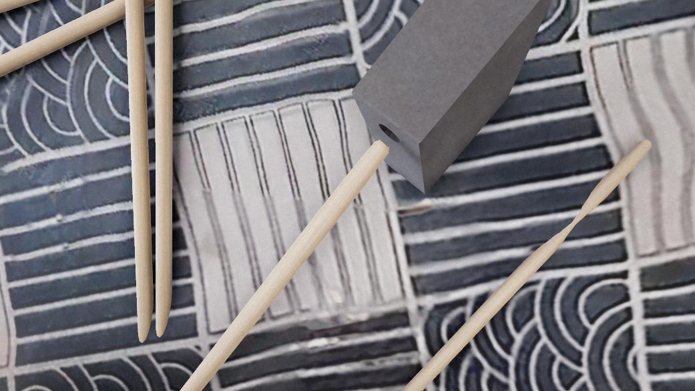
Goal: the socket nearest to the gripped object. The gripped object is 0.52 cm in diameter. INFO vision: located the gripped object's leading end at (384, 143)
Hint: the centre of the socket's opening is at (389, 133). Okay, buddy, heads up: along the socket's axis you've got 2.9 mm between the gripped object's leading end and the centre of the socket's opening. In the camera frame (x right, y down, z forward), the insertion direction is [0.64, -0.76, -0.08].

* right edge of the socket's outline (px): (400, 143)
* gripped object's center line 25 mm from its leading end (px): (319, 226)
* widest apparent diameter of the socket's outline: 28 px
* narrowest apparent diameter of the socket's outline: 6 px
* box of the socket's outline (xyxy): [378, 123, 400, 143]
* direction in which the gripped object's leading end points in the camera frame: [0.62, -0.74, -0.28]
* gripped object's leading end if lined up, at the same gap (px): (381, 143)
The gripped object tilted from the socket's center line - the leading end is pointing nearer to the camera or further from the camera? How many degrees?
12° nearer
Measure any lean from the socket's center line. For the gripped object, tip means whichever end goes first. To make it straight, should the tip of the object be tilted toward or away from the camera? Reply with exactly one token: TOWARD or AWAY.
AWAY
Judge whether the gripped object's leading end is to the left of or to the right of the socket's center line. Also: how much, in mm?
0.6 mm right
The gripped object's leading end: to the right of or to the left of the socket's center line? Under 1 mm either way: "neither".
neither
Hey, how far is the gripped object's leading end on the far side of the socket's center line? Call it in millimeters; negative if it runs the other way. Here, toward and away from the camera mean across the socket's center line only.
-2.1
